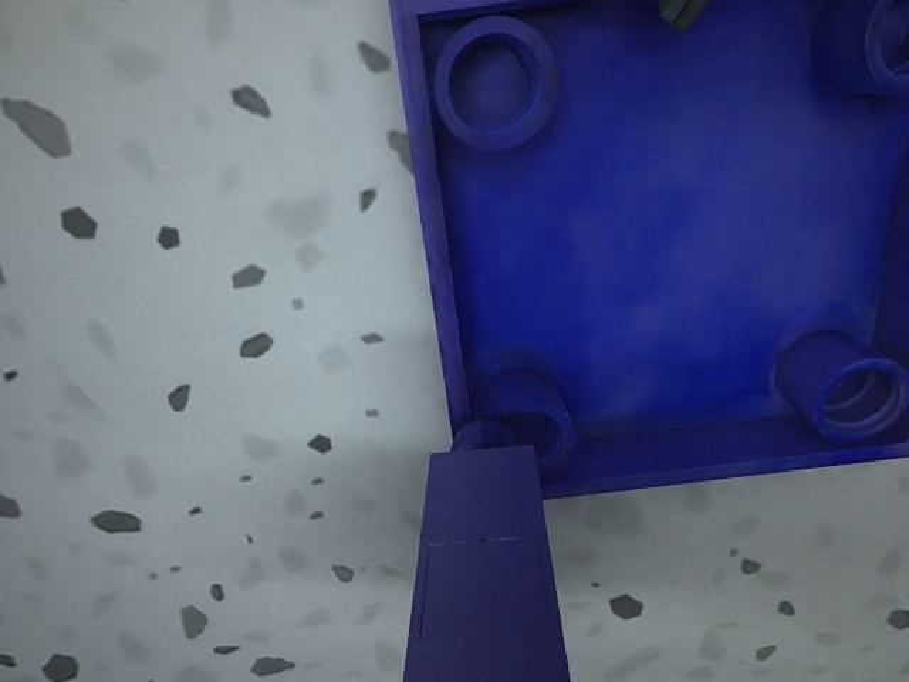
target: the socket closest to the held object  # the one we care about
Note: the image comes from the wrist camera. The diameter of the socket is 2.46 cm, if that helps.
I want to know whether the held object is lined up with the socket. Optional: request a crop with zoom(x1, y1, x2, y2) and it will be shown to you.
zoom(390, 360, 650, 620)
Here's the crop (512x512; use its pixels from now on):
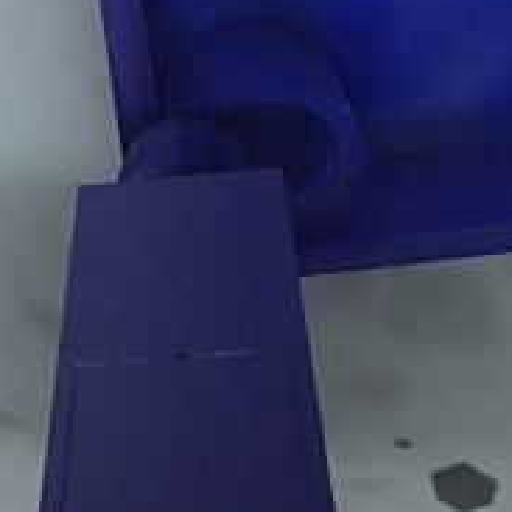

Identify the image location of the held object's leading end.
(187, 165)

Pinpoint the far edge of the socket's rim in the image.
(279, 222)

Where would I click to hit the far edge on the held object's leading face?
(198, 215)

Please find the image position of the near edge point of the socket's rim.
(257, 101)

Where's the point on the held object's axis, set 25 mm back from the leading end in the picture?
(190, 257)

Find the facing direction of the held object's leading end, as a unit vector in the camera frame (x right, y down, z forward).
[0.03, -0.40, 0.92]

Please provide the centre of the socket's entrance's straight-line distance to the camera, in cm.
20.8 cm

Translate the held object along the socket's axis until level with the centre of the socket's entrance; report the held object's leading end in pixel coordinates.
(187, 160)

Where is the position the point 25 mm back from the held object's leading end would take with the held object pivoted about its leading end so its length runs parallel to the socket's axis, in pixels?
(200, 258)

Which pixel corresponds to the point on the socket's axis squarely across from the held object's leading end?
(270, 168)

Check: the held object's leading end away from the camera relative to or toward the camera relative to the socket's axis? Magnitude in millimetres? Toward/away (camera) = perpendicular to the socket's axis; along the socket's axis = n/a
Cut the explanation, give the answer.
3.7 mm toward

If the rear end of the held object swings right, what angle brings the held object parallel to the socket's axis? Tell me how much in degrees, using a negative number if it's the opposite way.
3
